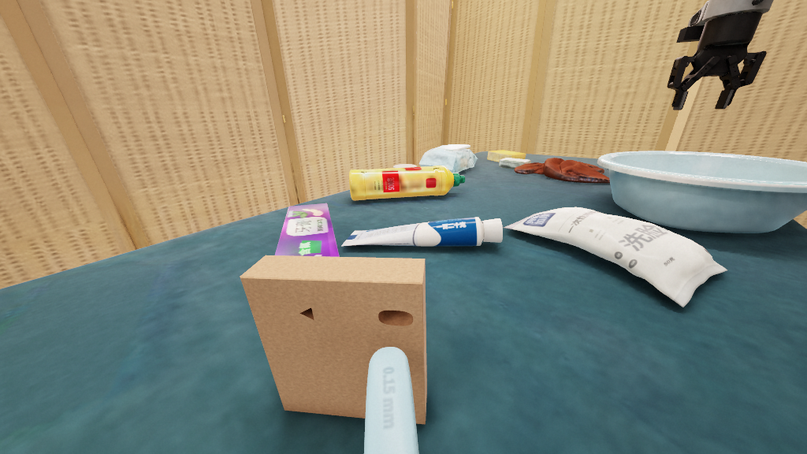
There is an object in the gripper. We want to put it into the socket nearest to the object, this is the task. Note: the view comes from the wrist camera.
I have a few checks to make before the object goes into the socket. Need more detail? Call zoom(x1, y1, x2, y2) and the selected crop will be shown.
zoom(300, 244, 510, 454)
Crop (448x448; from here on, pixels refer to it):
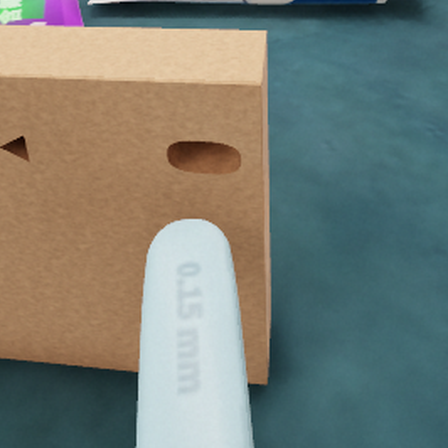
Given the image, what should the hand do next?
Swing the object's back end 10° left, pivoting on its leading end. Shift the object 1 mm closer to the camera. Then push it straight in.
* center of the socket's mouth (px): (203, 157)
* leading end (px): (189, 221)
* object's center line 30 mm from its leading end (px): (189, 401)
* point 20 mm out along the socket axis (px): (187, 236)
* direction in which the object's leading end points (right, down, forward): [-0.05, -0.42, 0.91]
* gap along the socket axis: 16 mm
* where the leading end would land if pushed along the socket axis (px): (202, 159)
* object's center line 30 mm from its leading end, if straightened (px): (151, 396)
